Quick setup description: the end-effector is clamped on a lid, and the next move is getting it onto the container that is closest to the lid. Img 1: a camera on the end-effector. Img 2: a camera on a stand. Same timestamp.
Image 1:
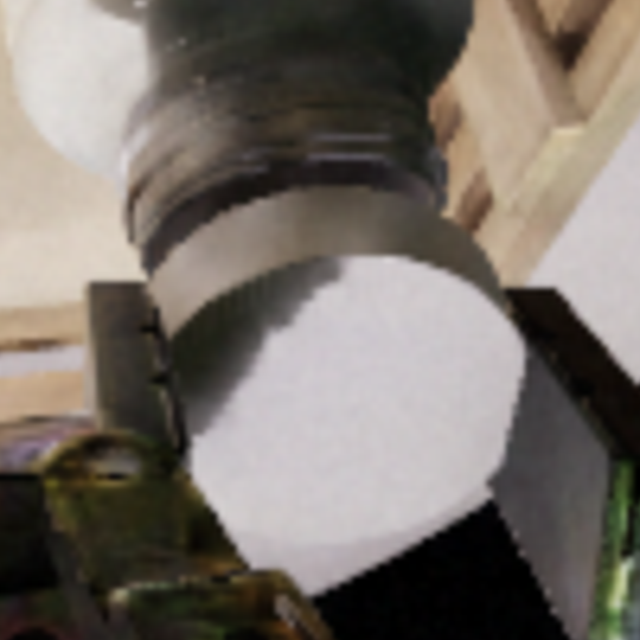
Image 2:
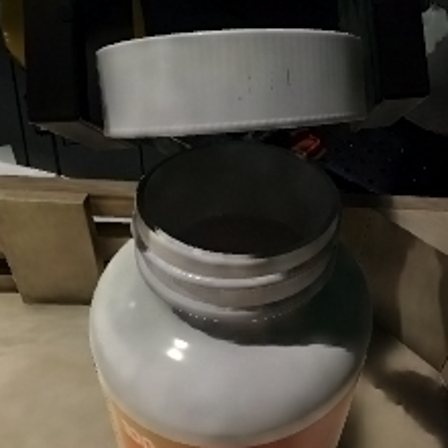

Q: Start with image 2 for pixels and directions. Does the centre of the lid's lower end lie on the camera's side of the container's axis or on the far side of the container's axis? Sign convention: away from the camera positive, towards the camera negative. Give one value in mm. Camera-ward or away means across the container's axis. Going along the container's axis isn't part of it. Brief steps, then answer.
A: Image 2: leading end at (241, 125), container at (240, 189)
Image 1: leading end at (317, 338), container at (291, 235)
Let g be the gap along the axis, d the offset away from image 2's camera, and s the offset to the right in image 2
s ≈ 0.0 mm
In image 2 it looks 10.1 mm out along the axis: 0.81 g + 0.58 d = 10.1
In image 1 it looks 11.4 mm out along the axis: 0.89 g - 0.44 d + 0.12 s = 11.4
Solving: g = 12.7 mm, d = -0.3 mm
=> -0.3
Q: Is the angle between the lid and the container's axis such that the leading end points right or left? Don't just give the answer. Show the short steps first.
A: Leading end at (241, 125)
10 mm back along its center line: (235, 59)
If it were straight, that would be at (243, 63)
The difference has a component of 8.0 px left
At about 6.8 px/mm, that's 8.0 / 6.8 = 1.2 mm
Its rear end leans asin(1.2 / 10) = 7° that way, so its leading end points right
=> right
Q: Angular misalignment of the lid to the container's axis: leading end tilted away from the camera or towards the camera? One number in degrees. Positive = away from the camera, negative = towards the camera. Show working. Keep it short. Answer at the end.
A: If it were straight, the lid would be seen about 63° from end-on
It's seen about 88° from end-on
Its rear end leans 88 - 63 = 25° away from the camera, so its leading end points towards the camera
=> -25
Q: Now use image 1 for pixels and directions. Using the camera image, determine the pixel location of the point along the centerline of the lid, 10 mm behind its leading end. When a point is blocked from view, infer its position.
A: (333, 401)
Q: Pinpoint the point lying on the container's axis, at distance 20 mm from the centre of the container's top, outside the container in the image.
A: (334, 401)
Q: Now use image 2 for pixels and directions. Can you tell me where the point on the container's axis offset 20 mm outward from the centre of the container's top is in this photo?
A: (243, 79)
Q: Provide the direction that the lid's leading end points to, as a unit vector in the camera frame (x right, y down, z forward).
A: [0.07, 0.98, 0.17]
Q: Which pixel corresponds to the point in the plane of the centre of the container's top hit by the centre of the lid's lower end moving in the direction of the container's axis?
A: (240, 190)
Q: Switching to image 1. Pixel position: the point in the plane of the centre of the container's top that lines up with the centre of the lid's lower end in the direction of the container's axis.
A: (290, 237)
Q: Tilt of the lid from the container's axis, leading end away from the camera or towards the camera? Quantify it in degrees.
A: away, 26°
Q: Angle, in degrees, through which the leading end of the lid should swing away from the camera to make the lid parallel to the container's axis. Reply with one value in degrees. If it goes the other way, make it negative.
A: -26
